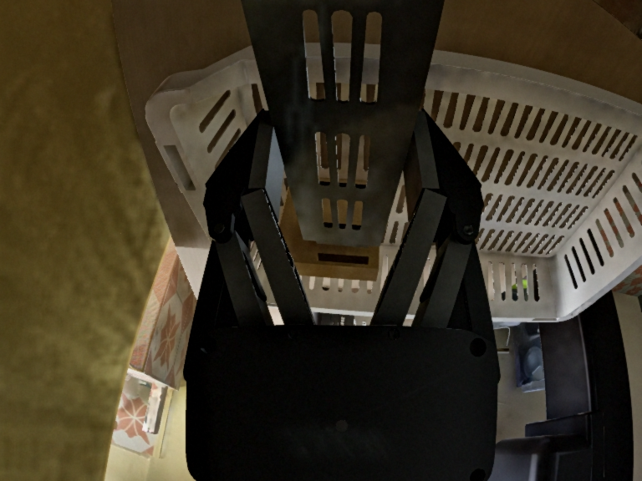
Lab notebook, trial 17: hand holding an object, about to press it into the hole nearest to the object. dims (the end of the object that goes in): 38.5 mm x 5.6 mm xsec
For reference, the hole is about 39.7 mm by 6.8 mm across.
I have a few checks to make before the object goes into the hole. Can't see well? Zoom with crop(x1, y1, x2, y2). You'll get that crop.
crop(210, 60, 500, 350)
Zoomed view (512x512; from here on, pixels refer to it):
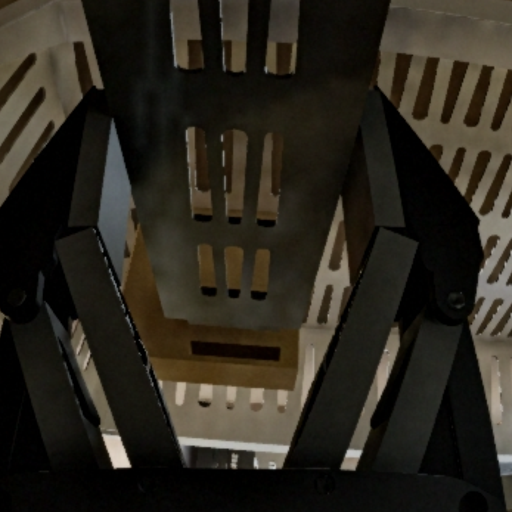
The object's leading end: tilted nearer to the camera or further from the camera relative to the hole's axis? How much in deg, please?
11 degrees further
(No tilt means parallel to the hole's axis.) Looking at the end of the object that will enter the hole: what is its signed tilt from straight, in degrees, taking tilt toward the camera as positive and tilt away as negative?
-11°
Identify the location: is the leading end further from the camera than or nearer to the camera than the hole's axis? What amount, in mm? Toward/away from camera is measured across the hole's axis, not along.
5.0 mm further
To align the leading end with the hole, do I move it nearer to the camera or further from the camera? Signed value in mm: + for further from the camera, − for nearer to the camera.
-5.0
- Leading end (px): (234, 321)
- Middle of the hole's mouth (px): (234, 350)
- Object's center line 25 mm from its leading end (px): (234, 297)
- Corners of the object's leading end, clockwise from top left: (189, 311), (280, 319), (280, 332), (187, 323)
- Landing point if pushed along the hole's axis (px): (234, 341)
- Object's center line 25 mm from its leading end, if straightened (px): (234, 286)
